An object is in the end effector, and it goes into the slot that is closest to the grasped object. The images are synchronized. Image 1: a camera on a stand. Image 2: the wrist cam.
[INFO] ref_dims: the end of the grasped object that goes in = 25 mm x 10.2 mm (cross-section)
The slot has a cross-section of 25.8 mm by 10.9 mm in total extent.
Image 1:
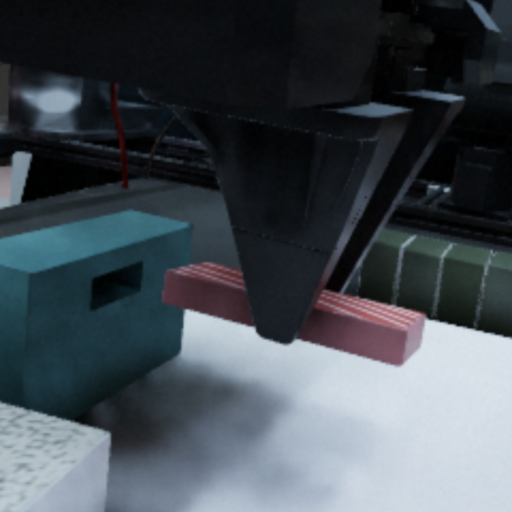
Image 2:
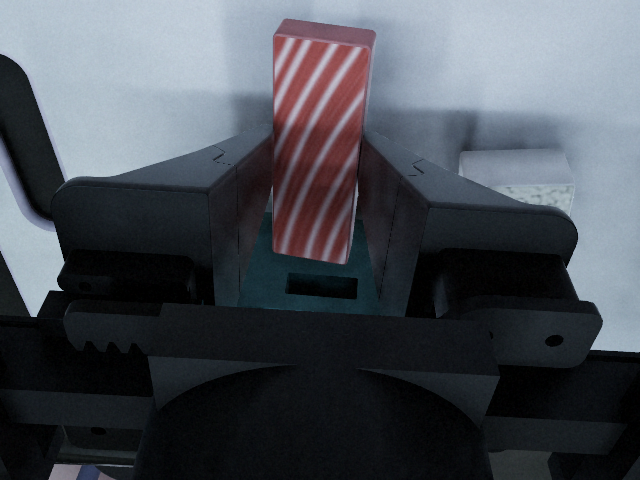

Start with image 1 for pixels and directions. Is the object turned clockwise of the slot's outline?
Yes.
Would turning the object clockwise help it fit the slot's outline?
No.
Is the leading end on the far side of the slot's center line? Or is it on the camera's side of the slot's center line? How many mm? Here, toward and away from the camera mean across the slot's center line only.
far side, 1.1 mm
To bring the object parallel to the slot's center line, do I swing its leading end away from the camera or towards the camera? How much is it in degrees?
towards, 1°
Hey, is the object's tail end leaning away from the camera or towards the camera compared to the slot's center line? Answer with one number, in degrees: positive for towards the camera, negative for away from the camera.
1
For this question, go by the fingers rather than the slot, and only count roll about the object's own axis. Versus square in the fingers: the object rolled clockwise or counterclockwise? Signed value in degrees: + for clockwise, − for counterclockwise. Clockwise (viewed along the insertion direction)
10
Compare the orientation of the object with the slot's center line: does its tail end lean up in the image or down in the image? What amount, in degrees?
0°
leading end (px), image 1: [184, 281]
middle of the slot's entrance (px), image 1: [118, 284]
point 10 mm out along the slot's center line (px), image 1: [143, 291]
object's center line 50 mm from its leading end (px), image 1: [330, 317]
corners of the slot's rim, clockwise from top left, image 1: [92, 278], [143, 260], [140, 290], [89, 311]
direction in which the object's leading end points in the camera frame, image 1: [-0.92, -0.17, 0.36]
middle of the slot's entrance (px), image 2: [321, 285]
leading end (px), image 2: [312, 249]
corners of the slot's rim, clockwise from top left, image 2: [288, 272], [357, 278], [356, 299], [284, 293]
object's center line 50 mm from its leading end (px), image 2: [320, 118]
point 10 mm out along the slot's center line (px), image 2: [322, 265]
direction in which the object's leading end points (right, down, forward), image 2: [-0.05, 0.74, 0.67]
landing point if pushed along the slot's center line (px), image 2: [310, 296]
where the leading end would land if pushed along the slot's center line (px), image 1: [126, 265]
